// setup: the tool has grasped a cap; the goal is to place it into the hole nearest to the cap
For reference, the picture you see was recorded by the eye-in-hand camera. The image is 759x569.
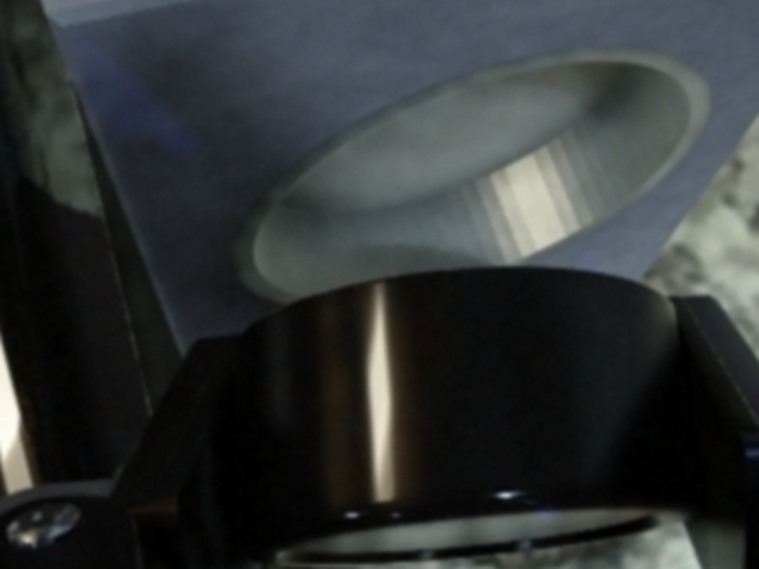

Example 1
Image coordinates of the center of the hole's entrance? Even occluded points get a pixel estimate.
(478, 197)
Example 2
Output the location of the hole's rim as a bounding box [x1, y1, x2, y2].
[254, 62, 690, 299]
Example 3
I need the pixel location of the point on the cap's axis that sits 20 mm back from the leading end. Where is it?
(474, 529)
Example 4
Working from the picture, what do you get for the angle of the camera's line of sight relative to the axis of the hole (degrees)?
67°
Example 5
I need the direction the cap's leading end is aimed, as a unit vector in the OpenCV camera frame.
[-0.10, -0.95, 0.28]
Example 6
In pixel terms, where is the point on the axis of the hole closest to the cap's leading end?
(523, 315)
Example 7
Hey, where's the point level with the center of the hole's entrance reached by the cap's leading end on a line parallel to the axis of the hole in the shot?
(413, 220)
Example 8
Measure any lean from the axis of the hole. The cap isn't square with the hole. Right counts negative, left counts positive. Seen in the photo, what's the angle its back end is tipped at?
15°
